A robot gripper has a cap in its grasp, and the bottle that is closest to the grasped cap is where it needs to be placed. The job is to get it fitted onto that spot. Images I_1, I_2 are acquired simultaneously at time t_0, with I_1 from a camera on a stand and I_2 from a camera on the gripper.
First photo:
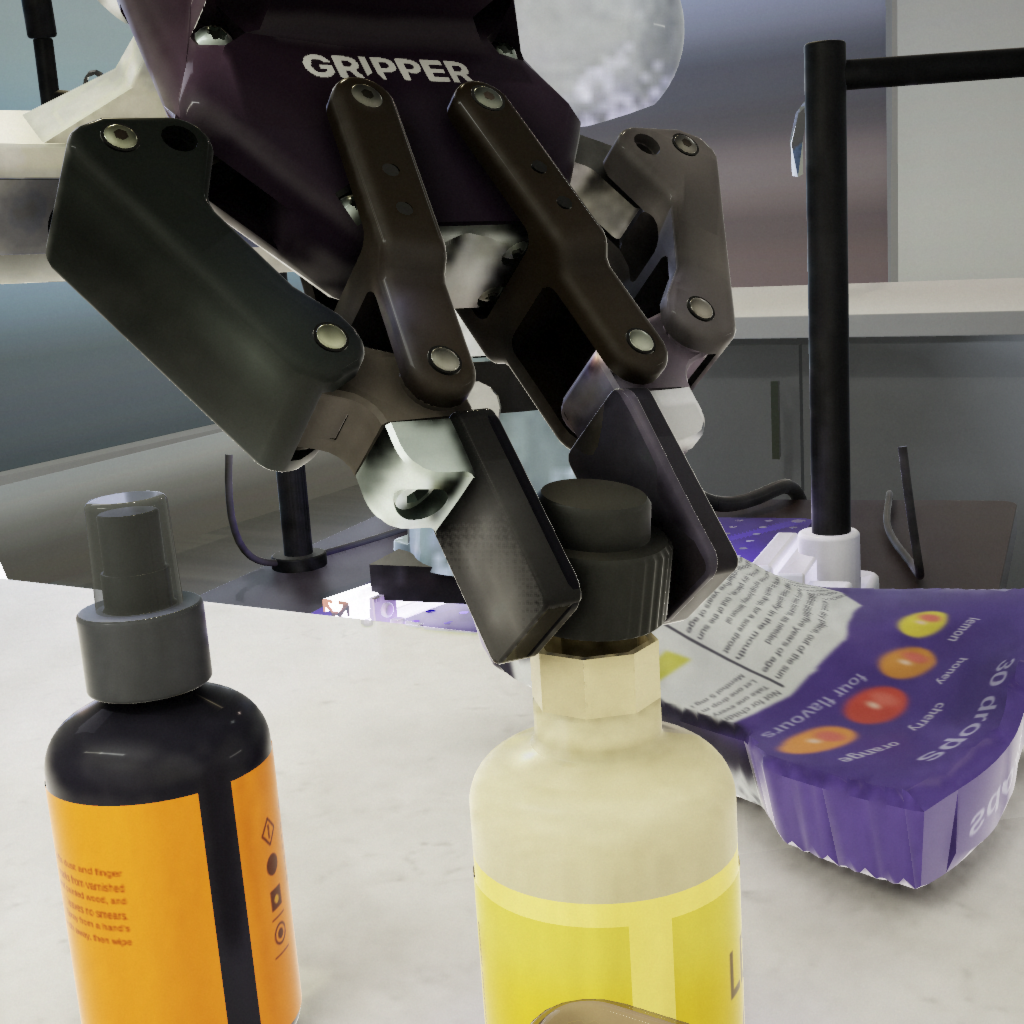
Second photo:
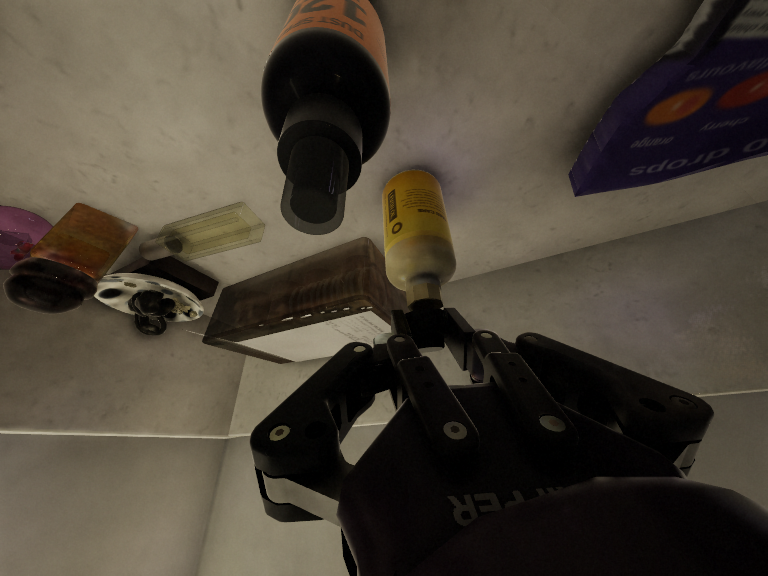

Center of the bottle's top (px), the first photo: (592, 639)
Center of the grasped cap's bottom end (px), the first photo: (585, 610)
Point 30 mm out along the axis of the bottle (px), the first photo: (584, 466)
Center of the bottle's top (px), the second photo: (425, 306)
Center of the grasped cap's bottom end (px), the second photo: (423, 315)
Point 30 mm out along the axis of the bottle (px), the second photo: (432, 354)
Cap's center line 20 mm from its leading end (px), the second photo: (428, 348)
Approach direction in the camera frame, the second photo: [-0.04, -0.85, 0.52]
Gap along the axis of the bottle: 5.6 mm
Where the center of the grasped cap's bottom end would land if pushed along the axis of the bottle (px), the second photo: (422, 307)
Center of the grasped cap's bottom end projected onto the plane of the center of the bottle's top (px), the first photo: (587, 642)

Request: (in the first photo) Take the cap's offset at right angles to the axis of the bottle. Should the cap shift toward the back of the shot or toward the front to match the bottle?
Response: Toward the back

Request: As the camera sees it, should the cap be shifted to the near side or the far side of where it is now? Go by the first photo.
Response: the far side

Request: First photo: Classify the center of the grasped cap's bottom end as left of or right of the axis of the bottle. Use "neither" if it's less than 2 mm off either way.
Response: neither

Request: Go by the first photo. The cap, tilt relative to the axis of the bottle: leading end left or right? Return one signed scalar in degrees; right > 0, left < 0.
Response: -7

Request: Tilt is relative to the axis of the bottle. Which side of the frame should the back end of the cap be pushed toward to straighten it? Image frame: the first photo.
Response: Left

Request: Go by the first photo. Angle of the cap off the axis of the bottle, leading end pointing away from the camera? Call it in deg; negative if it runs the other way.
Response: +6

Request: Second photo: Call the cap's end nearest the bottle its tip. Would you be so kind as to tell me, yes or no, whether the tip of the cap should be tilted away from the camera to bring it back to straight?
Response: Yes
